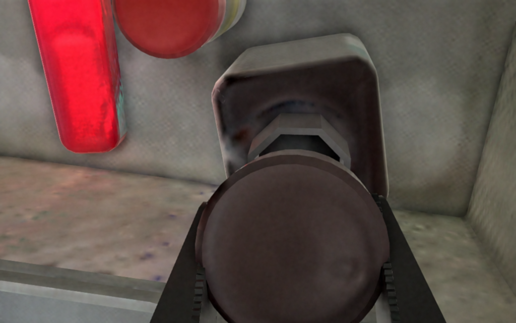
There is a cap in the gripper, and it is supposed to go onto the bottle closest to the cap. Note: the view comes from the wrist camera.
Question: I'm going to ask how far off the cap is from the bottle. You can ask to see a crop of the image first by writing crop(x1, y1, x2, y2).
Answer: crop(80, 3, 400, 323)
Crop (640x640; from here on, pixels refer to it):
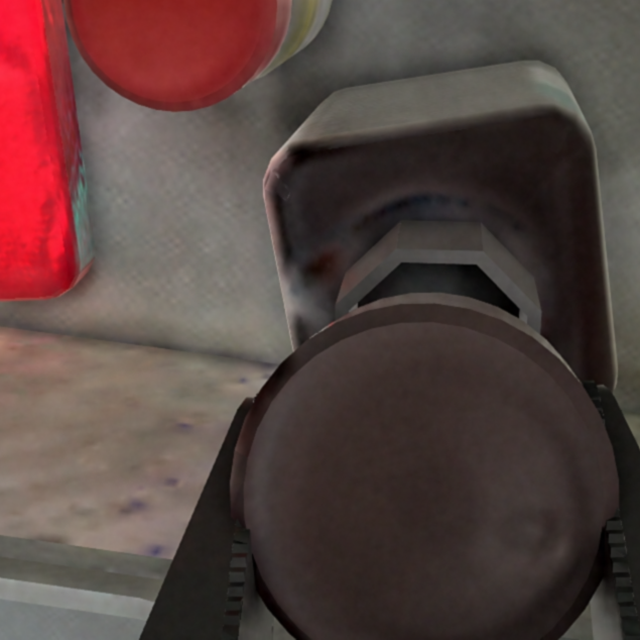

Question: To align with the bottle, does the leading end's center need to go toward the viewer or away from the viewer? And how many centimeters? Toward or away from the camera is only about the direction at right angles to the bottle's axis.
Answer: toward, 0.04 cm

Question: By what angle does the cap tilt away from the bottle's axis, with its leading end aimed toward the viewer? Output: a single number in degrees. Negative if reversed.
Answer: -15

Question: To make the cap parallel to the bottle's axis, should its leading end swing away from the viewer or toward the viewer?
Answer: toward

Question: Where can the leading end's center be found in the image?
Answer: (428, 458)

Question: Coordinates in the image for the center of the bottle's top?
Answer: (436, 348)

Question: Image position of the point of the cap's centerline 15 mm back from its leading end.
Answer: (426, 501)

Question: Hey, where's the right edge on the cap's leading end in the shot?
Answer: (598, 468)

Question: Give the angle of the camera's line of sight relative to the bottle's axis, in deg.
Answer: 20 degrees

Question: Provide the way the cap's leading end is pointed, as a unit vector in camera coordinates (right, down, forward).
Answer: [0.08, -0.07, 0.99]

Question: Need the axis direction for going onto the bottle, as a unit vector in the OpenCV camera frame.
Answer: [0.08, -0.32, 0.94]

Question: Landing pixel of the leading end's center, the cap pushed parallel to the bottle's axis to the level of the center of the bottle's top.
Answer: (434, 351)

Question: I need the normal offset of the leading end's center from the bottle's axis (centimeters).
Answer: 0.04 cm
